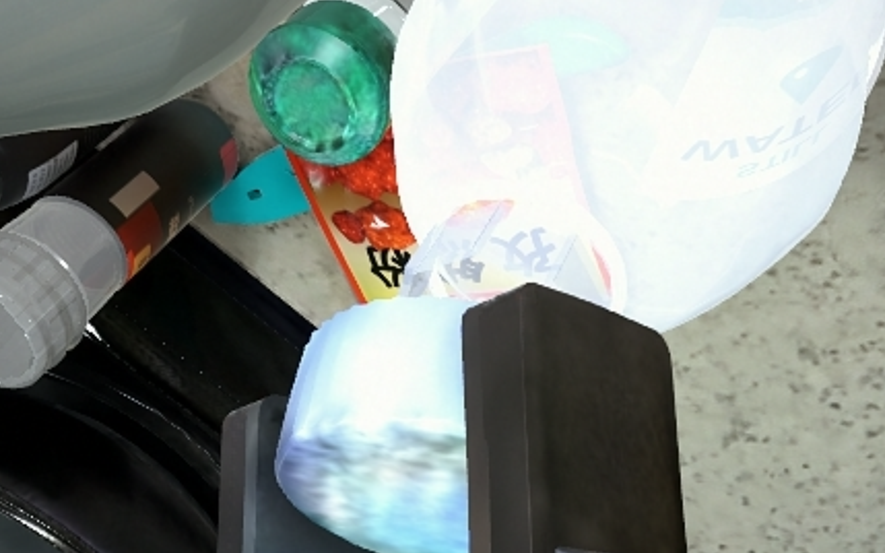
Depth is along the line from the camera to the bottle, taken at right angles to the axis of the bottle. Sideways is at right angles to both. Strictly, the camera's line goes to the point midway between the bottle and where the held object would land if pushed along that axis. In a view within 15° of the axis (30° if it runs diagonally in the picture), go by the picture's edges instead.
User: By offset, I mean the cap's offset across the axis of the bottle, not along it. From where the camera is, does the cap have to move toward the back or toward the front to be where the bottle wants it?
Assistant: back
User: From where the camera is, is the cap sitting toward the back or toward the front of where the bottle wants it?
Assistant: front
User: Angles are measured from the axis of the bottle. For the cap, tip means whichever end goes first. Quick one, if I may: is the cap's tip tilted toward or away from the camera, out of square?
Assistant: Toward
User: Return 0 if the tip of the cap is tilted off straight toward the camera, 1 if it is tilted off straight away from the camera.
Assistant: 0
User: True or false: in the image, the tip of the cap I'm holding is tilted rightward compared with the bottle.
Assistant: False
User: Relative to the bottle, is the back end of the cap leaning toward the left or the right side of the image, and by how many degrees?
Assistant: Toward the right side, 15 degrees
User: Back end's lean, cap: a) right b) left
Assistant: a
